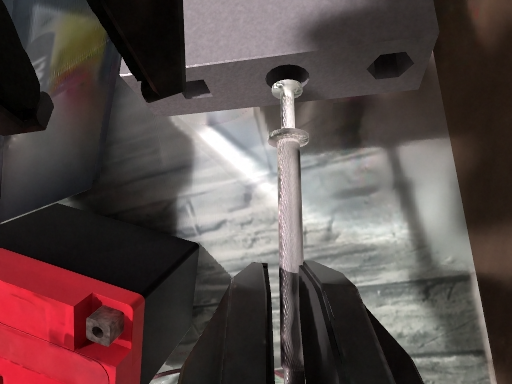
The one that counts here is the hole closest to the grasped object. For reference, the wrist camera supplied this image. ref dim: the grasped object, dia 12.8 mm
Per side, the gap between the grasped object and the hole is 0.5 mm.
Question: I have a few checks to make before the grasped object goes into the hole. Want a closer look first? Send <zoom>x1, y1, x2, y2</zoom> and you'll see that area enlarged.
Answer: <zoom>200, 30, 410, 240</zoom>
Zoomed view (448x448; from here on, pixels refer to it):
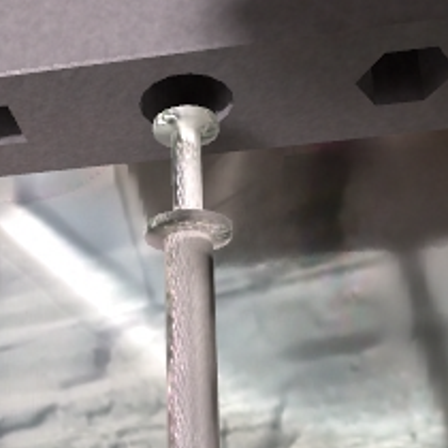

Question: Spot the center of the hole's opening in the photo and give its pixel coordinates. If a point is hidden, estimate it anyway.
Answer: (186,103)

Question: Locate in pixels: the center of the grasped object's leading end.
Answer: (185,123)

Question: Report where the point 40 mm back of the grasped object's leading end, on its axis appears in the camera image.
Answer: (191,378)

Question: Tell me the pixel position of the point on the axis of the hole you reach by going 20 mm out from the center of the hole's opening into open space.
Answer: (190,223)

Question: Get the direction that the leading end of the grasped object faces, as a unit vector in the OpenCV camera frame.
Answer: [0.00, -0.96, 0.26]

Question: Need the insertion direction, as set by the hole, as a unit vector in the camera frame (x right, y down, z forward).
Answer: [0.00, -0.95, 0.32]

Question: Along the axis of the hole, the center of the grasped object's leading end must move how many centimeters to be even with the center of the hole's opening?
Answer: 0.11 cm

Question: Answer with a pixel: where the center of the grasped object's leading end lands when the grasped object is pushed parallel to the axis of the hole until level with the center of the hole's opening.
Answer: (185,117)

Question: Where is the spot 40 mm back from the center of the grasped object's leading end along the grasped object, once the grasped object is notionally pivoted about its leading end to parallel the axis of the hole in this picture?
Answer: (193,374)

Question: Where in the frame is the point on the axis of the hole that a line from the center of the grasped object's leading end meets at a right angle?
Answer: (186,110)

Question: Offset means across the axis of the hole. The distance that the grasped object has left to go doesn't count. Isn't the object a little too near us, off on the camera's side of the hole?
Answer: No

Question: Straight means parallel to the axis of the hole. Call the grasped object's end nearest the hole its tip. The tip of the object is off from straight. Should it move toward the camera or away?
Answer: away

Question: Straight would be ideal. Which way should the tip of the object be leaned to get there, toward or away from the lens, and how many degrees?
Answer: Away from the lens, 4°
